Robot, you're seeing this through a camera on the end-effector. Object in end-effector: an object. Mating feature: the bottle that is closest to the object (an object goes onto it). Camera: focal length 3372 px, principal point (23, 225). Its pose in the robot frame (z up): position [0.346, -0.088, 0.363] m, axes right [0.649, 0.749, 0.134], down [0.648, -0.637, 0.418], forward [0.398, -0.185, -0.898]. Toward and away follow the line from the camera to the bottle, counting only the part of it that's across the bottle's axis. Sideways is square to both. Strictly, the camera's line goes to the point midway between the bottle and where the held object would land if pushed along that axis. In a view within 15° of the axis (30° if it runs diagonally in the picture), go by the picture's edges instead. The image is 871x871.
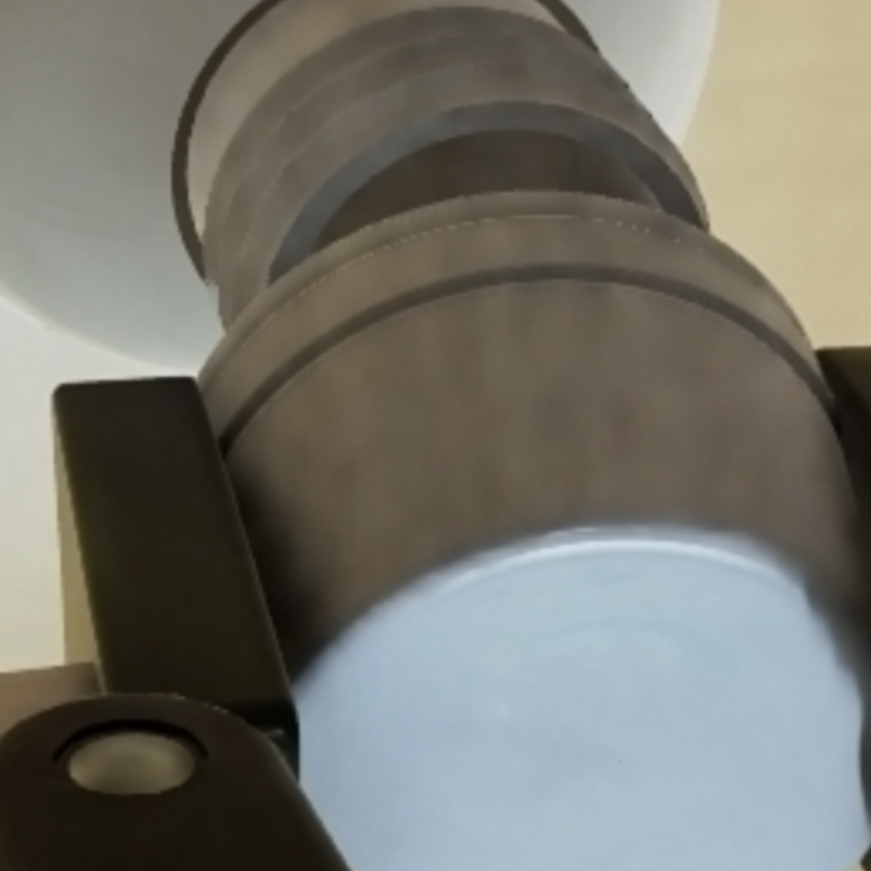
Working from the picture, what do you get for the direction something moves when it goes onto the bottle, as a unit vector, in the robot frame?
[0.00, 0.00, -1.00]
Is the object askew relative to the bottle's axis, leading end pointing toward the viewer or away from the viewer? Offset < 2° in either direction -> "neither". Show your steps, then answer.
If it were straight, the object would be seen about 33° from end-on
It's seen about 39° from end-on
Its rear end leans 39 - 33 = 6° away from the viewer, so its leading end points toward the viewer
=> Toward
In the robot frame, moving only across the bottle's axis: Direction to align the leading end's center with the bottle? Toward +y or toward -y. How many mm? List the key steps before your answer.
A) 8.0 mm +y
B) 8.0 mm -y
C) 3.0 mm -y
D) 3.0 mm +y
Move to the right ≈ 3.2 mm, along [0.21, 0.98, 0.00]
Move away from the viewer ≈ 0.7 mm, along [0.98, -0.21, 0.00]
y: 3.2 × 0.98 + 0.7 × -0.21 = 3.0 mm
=> D
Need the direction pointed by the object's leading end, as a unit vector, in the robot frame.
[-0.07, 0.16, -0.98]
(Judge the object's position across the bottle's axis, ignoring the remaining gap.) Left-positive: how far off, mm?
3.2 mm
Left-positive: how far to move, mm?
-3.2 mm
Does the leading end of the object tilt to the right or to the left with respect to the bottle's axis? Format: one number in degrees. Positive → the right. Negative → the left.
+8
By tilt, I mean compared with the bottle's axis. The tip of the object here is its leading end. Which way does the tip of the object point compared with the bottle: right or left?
Right
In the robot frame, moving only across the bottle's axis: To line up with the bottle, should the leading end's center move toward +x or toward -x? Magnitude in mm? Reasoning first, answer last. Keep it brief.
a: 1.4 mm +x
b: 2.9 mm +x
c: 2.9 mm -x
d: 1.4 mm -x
Move to the right ≈ 3.2 mm, along [0.21, 0.98, 0.00]
Move away from the viewer ≈ 0.7 mm, along [0.98, -0.21, 0.00]
x: 3.2 × 0.21 + 0.7 × 0.98 = 1.4 mm
=> a
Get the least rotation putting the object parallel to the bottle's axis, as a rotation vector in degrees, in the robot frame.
[-9, -4, 0]
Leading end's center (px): (496, 460)
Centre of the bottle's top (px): (487, 316)
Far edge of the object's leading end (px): (622, 673)
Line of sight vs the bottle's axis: 31°
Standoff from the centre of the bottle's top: 13.9 mm
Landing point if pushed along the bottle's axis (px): (428, 336)
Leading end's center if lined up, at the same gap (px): (559, 439)
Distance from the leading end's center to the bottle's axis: 3.3 mm
